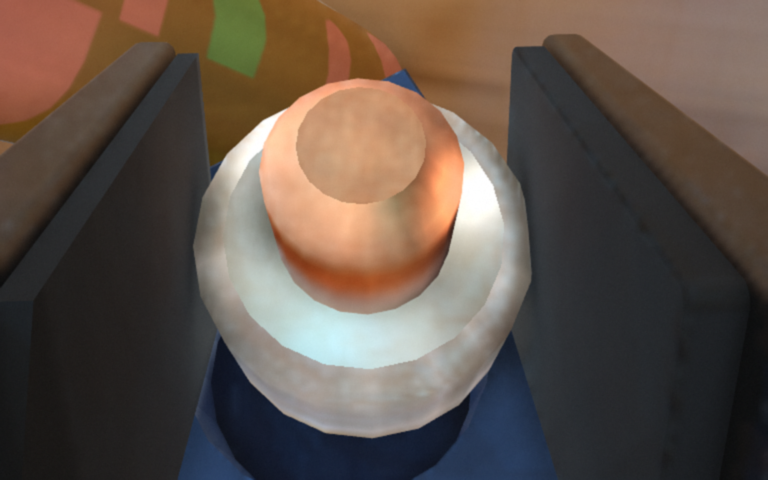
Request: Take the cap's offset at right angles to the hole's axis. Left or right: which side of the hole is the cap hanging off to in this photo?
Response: right
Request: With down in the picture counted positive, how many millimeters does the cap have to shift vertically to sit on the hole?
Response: 2.9 mm
